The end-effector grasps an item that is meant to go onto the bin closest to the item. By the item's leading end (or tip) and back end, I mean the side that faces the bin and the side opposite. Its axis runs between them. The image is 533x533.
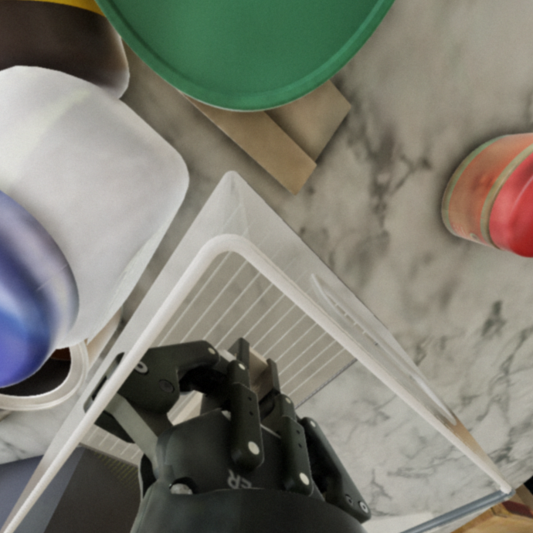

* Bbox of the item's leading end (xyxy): [160, 339, 266, 450]
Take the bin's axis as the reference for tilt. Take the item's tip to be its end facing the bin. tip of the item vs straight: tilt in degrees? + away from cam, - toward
+15°
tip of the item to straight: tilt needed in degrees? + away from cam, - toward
-15°
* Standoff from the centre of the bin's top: 19.4 mm
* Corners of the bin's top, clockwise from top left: [229, 164], [393, 330], [194, 490], [54, 435]
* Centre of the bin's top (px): [205, 389]
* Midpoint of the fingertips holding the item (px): [249, 360]
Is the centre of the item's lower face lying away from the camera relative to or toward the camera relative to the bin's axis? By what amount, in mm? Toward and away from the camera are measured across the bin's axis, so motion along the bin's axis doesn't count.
Toward, 7.6 mm
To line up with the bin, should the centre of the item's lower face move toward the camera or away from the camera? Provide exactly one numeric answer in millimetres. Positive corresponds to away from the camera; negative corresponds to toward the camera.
7.6
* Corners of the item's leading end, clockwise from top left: [241, 339], [266, 359], [186, 450], [160, 436]
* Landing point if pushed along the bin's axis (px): [213, 382]
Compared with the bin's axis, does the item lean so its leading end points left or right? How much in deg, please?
Left, 4°
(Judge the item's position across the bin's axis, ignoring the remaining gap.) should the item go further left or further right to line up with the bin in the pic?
further left
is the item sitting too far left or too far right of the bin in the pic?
too far right
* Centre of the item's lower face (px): [212, 398]
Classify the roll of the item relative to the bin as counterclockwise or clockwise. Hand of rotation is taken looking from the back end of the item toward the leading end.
Clockwise
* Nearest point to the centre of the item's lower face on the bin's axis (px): [203, 405]
